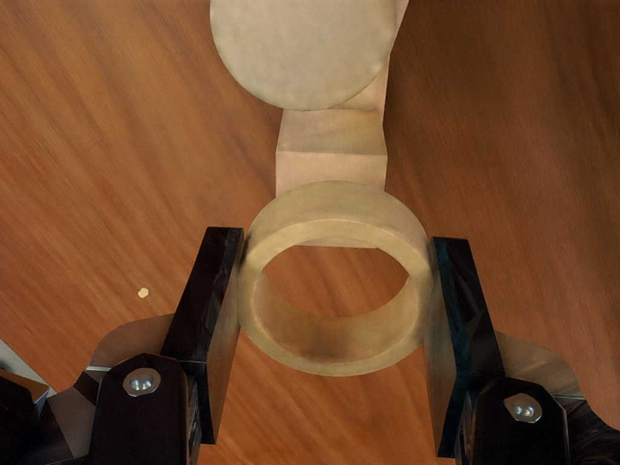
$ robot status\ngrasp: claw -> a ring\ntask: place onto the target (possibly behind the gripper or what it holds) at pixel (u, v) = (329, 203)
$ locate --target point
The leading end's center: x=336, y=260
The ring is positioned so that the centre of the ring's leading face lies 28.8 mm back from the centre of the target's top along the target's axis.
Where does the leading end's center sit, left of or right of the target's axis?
Right

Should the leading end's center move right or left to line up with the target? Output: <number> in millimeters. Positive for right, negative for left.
-1.8

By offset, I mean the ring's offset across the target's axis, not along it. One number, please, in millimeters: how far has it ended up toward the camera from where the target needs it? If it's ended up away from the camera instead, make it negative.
+3.0 mm

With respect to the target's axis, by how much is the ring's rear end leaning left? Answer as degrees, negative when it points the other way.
1

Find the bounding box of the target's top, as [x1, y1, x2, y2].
[274, 152, 388, 249]

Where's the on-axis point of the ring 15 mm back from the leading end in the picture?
x=334, y=305

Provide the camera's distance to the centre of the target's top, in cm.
15.2 cm

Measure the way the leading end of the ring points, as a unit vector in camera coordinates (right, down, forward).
[0.06, -0.56, 0.83]

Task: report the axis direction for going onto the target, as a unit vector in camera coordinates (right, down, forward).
[0.04, -0.56, 0.83]

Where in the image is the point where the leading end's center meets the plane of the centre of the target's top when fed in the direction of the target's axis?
x=336, y=193
